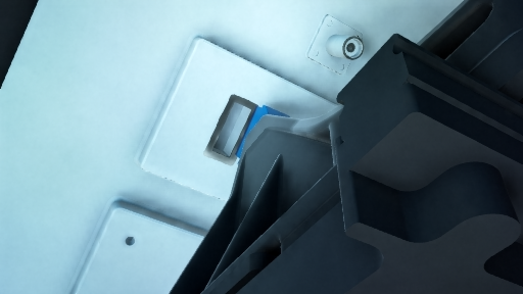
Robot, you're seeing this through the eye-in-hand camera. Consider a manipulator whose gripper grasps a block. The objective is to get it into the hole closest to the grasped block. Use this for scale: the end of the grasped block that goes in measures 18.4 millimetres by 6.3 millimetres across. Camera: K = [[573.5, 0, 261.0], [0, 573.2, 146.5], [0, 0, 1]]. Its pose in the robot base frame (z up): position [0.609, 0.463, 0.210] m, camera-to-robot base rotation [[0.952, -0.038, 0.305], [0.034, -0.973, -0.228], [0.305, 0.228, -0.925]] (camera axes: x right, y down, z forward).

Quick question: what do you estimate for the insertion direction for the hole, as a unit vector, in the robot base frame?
[0.00, 0.00, -1.00]
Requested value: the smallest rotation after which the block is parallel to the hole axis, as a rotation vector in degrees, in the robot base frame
[0, 0, 0]
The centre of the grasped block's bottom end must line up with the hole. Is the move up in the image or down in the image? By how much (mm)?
down, 1.1 mm
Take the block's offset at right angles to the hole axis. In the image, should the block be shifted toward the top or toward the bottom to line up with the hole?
Toward the bottom
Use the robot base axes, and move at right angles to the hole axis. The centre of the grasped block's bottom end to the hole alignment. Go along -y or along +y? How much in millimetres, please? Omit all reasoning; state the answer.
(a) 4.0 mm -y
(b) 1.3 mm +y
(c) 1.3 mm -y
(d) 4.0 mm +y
c
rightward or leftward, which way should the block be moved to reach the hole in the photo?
leftward
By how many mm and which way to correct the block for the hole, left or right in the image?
4.4 mm left
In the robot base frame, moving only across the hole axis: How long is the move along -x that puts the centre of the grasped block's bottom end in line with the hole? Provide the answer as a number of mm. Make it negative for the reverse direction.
4.3
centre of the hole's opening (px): [232, 130]
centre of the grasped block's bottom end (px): [253, 133]
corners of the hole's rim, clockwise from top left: [234, 101], [252, 109], [229, 158], [211, 150]
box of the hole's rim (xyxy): [211, 101, 252, 158]
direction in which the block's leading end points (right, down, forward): [-0.30, -0.23, 0.93]
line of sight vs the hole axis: 19.1°
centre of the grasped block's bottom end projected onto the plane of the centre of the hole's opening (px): [243, 126]
